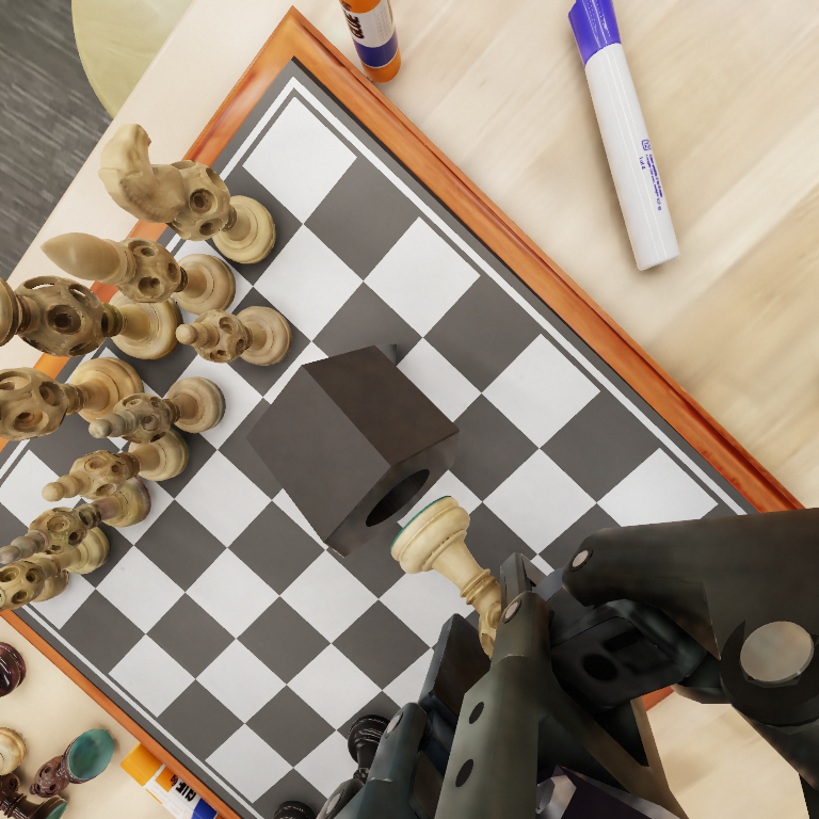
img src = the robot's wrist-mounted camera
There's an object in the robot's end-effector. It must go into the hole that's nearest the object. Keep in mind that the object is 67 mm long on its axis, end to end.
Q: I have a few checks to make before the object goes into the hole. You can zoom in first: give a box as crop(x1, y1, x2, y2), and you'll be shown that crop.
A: crop(310, 400, 570, 660)
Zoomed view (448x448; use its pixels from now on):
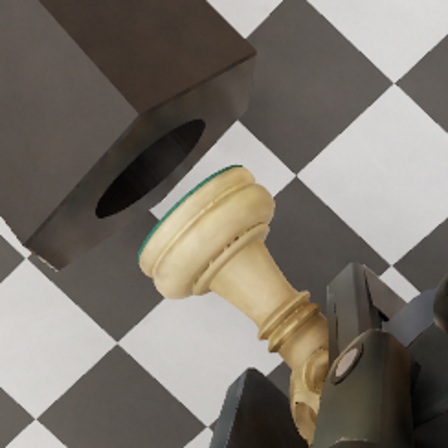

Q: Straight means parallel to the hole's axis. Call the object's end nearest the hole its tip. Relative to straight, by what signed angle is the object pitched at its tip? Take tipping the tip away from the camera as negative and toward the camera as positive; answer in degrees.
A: -6°

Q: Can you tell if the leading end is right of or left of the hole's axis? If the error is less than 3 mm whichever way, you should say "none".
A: none

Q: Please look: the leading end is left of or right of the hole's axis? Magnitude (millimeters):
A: 0.1 mm left

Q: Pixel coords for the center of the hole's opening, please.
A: (153, 168)

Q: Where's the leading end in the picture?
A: (191, 213)

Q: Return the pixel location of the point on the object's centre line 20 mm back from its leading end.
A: (264, 296)

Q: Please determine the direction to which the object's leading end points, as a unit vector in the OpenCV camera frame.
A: [-0.64, -0.62, 0.46]

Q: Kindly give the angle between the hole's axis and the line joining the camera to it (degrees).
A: 77

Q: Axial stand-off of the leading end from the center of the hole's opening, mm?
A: 11.8 mm

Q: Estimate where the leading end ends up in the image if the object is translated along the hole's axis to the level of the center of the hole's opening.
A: (152, 167)

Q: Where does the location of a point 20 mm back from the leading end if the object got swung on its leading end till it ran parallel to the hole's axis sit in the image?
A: (264, 297)
